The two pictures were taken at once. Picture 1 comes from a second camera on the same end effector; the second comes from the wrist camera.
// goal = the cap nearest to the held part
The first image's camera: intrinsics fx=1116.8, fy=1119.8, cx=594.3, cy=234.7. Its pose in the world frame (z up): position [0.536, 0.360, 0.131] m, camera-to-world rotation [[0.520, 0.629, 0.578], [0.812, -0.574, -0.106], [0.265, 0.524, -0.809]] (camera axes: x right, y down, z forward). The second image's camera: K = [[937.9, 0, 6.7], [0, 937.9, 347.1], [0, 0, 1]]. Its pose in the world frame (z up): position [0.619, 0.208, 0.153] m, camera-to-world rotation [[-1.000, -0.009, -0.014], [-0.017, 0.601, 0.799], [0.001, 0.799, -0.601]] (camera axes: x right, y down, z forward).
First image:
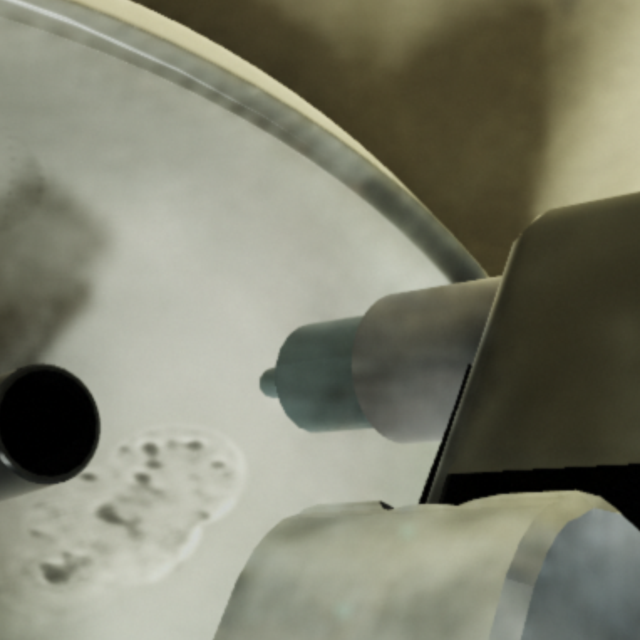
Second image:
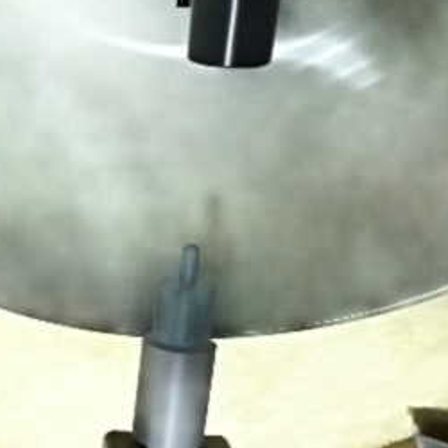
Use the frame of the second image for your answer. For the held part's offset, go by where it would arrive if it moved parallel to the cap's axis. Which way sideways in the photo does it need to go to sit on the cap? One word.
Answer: right
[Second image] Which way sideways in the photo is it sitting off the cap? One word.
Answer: left
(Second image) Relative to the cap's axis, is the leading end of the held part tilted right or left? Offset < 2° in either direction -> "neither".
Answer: neither
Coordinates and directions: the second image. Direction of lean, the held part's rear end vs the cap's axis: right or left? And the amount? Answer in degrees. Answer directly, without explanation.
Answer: Left, 1°
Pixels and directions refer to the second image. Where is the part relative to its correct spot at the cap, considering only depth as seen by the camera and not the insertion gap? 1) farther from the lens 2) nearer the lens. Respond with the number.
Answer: 2
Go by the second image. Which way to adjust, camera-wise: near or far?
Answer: Far.
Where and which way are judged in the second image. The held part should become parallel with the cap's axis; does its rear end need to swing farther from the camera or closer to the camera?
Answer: Farther
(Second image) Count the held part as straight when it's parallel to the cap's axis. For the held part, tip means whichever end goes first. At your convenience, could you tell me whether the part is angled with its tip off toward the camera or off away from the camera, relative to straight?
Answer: Away
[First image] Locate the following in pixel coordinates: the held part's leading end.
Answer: (264, 383)
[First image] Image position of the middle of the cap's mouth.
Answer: (49, 422)
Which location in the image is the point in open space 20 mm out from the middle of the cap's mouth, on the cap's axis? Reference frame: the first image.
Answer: (184, 377)
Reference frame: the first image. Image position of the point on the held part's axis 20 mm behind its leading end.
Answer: (436, 363)
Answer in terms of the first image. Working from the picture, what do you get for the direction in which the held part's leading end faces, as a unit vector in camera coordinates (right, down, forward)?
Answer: [-0.84, 0.15, 0.52]
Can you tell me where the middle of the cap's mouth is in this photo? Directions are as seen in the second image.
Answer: (228, 60)
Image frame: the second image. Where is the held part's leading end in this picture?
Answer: (191, 243)
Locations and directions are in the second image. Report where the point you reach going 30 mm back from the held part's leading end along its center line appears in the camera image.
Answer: (170, 415)
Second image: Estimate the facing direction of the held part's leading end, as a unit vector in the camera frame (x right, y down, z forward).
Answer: [0.06, -0.95, -0.32]
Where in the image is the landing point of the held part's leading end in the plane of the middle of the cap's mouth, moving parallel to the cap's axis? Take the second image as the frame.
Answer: (212, 62)
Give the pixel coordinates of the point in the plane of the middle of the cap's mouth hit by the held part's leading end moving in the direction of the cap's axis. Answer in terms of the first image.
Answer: (64, 447)
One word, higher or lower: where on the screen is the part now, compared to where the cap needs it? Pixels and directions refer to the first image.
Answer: lower
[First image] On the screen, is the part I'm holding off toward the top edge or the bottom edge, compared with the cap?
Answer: bottom
